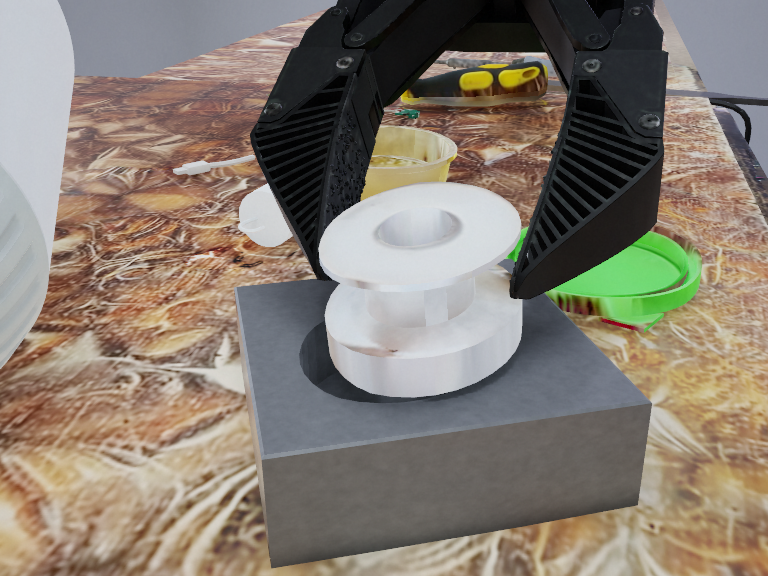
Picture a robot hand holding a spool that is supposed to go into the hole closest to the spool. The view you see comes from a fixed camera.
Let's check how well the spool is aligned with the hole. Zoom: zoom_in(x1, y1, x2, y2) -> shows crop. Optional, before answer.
zoom_in(200, 136, 640, 576)
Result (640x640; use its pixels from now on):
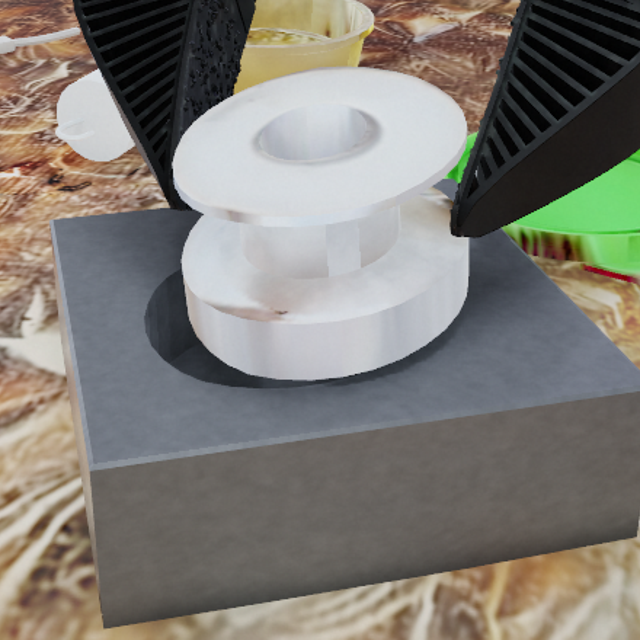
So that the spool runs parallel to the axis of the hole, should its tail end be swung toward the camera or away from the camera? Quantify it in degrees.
away, 8.1°
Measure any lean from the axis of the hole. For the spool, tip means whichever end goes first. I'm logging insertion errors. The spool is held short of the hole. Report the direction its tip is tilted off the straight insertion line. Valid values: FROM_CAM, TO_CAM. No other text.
FROM_CAM
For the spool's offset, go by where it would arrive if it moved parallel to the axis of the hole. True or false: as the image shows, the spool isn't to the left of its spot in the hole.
True
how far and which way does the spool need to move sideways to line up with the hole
7.5 mm left
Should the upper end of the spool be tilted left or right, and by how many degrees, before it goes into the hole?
Right, 3.6 degrees
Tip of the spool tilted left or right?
Right
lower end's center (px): [320, 283]
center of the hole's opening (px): [279, 308]
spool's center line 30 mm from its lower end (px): [310, 138]
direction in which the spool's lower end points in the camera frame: [0.08, 0.84, 0.54]
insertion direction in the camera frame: [0.01, 0.91, 0.41]
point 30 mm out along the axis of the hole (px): [277, 156]
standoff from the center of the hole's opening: 5.4 mm
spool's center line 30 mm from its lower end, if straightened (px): [321, 127]
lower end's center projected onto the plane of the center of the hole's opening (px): [320, 309]
